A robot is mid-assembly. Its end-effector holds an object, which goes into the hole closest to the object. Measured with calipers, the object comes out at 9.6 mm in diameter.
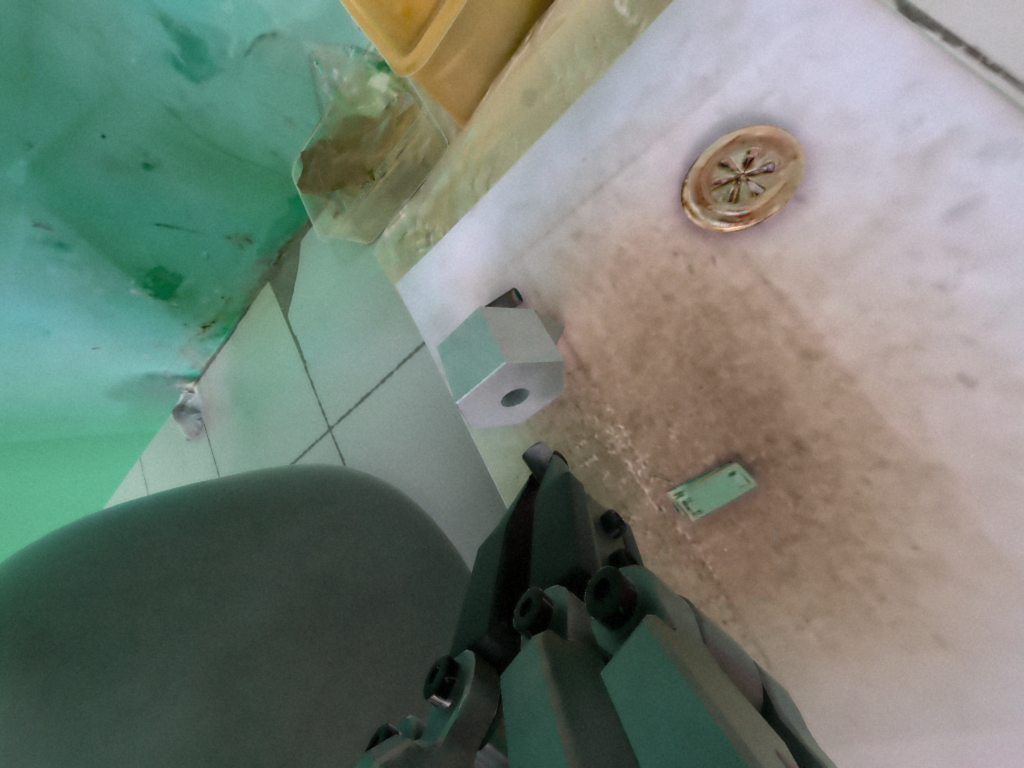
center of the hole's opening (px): (515, 397)
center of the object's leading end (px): (533, 449)
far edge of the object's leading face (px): (534, 452)
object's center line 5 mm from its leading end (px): (541, 461)
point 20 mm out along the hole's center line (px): (536, 444)
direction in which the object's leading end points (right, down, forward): [-0.54, -0.71, 0.45]
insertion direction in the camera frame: [-0.36, -0.77, 0.52]
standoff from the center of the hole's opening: 21 mm
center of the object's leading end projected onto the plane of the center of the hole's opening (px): (511, 400)
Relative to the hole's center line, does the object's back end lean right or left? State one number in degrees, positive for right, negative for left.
+11.4
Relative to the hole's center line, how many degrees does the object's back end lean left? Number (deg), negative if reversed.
-11.4
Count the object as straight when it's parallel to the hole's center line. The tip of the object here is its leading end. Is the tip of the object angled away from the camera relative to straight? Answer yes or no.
no
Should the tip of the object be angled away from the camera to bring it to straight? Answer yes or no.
yes
